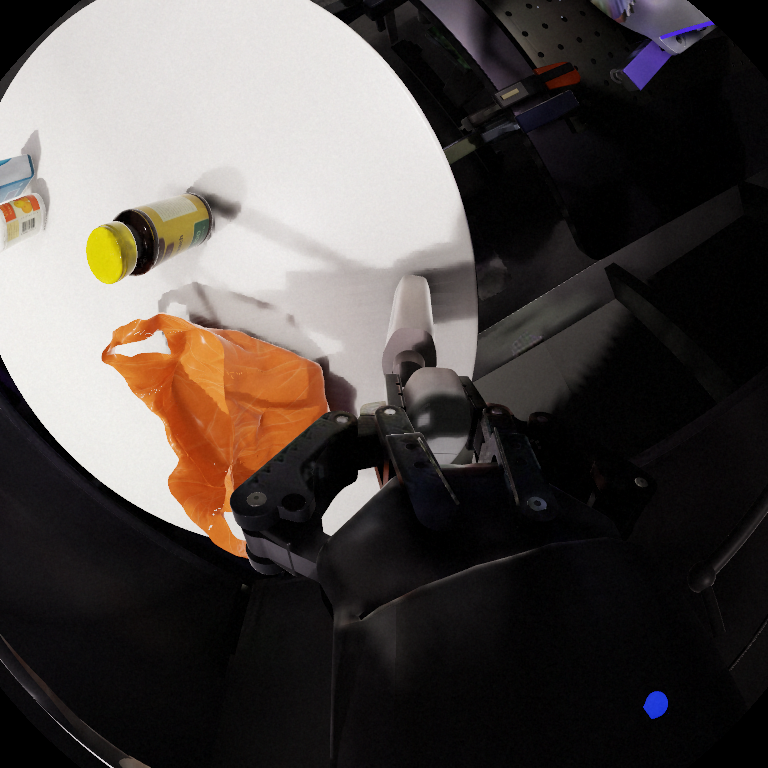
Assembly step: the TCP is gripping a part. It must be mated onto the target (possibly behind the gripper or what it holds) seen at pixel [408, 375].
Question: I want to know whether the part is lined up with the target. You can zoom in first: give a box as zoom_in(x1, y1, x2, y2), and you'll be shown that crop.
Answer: zoom_in(350, 330, 500, 480)
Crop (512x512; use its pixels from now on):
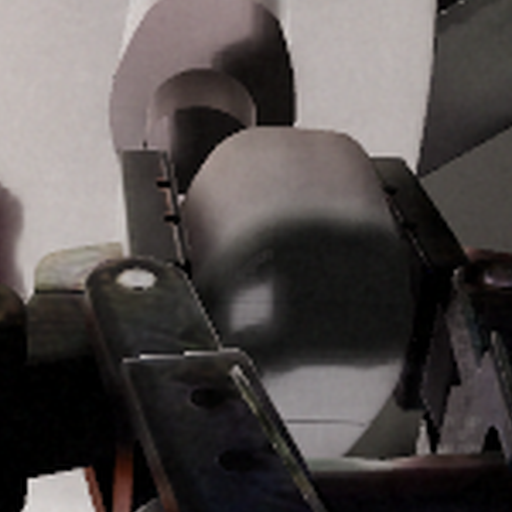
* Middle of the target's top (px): (199, 154)
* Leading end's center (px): (271, 263)
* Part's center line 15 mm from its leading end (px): (287, 334)
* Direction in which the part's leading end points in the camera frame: [-0.03, -0.57, 0.82]
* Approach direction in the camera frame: [0.10, -0.59, 0.80]
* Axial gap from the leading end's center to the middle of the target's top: 25 mm
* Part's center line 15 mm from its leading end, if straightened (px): (272, 336)
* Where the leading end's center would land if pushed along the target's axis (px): (269, 160)
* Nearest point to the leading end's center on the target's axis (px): (192, 257)
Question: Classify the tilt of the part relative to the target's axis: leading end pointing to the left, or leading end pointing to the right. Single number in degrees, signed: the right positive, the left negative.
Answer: -8
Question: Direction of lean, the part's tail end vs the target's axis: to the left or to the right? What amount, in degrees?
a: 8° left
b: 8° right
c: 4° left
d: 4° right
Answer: b
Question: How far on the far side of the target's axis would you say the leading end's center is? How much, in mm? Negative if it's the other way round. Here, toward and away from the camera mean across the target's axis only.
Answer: 1
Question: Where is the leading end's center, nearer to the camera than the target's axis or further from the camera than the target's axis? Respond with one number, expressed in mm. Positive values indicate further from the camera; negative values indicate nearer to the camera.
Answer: 1
